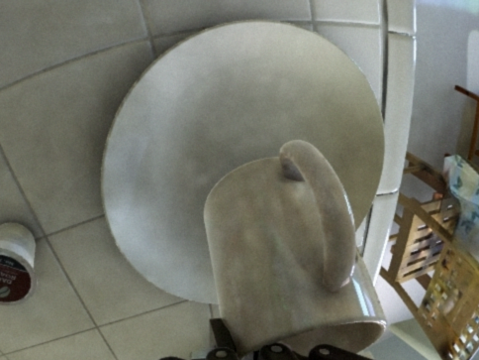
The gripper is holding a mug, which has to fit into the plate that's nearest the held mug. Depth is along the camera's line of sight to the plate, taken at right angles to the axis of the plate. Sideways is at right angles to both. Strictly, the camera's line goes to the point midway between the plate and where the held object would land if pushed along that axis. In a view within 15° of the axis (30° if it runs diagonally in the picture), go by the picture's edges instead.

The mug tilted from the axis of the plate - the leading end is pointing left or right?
Right
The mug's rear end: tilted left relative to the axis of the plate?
Yes
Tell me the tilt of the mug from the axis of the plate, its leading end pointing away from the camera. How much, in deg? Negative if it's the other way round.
-8
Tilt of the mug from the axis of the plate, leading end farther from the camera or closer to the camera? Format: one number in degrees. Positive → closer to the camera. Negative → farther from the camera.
8
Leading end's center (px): (265, 205)
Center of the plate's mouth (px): (266, 186)
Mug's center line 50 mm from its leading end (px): (287, 270)
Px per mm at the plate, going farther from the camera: 1.2
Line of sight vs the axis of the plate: 36°
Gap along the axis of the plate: 14 mm
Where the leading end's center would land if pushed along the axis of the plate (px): (257, 195)
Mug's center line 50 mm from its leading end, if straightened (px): (304, 250)
